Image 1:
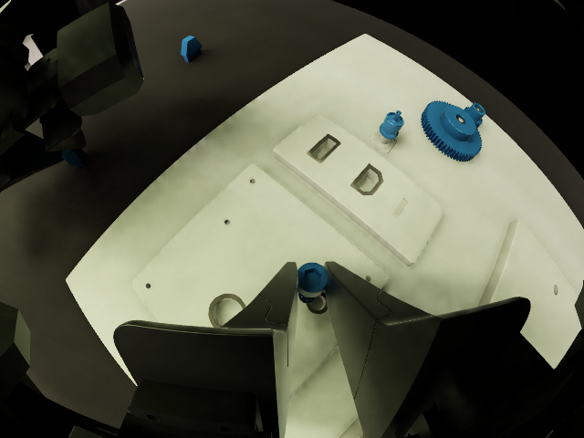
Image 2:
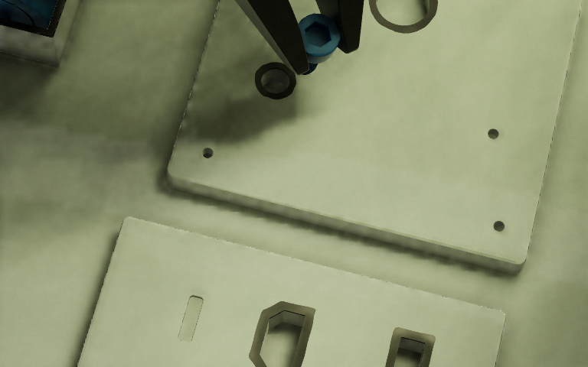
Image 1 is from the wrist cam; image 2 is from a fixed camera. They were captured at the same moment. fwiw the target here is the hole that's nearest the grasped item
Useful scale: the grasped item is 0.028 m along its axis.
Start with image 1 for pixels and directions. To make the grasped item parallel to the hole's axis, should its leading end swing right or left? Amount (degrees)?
1 degree left
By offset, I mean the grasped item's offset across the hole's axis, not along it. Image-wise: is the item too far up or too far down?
Too far up
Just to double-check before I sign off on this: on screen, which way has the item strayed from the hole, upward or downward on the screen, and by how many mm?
Upward, 3.3 mm
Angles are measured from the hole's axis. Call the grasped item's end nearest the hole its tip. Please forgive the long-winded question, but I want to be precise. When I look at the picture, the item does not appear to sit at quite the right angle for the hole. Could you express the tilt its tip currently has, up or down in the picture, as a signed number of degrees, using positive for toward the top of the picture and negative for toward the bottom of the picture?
-12°
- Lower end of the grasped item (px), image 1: (306, 295)
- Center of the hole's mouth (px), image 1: (317, 302)
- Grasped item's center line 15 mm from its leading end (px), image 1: (309, 286)
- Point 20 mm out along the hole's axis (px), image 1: (324, 301)
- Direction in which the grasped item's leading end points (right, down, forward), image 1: [-0.03, 0.53, 0.85]
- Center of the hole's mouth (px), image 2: (275, 80)
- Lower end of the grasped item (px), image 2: (303, 62)
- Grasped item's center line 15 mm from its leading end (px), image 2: (310, 47)
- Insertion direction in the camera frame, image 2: [-0.04, 0.38, 0.93]
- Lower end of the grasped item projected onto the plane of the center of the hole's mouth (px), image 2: (301, 79)
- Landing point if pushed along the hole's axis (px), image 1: (304, 296)
